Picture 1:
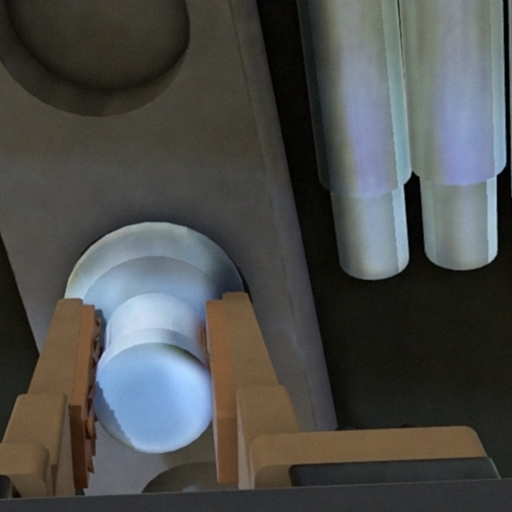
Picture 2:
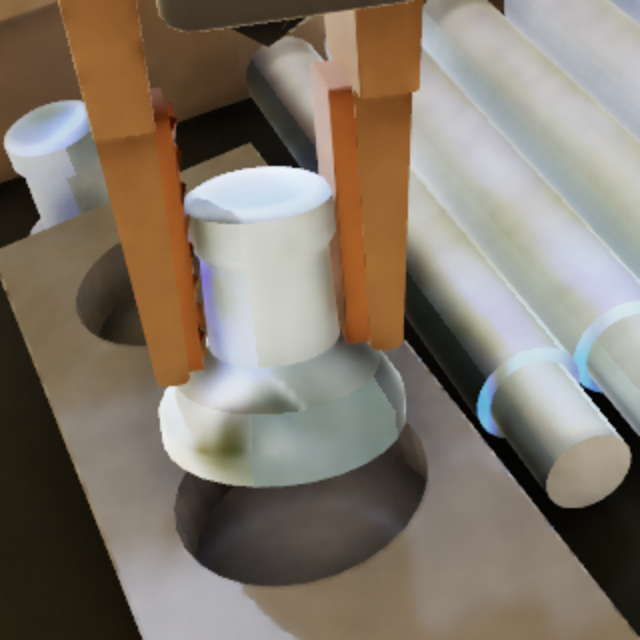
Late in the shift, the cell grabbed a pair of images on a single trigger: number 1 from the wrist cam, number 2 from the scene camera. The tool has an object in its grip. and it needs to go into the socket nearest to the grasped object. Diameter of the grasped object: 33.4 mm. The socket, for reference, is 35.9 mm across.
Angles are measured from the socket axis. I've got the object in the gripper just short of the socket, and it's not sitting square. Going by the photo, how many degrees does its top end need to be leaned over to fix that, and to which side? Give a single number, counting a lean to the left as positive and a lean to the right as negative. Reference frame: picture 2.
10°
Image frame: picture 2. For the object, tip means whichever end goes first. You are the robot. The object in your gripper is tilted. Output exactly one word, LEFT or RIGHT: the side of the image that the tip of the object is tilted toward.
LEFT
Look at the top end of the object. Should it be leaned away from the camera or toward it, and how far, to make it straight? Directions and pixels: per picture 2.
Toward the camera, 12 degrees
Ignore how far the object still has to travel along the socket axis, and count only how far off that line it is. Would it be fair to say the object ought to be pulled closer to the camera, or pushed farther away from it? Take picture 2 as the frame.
pulled
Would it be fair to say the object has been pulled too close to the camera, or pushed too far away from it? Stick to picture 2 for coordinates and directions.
pushed
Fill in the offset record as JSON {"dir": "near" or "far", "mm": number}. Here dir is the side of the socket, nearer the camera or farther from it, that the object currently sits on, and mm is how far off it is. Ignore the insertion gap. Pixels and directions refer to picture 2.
{"dir": "far", "mm": 4.8}
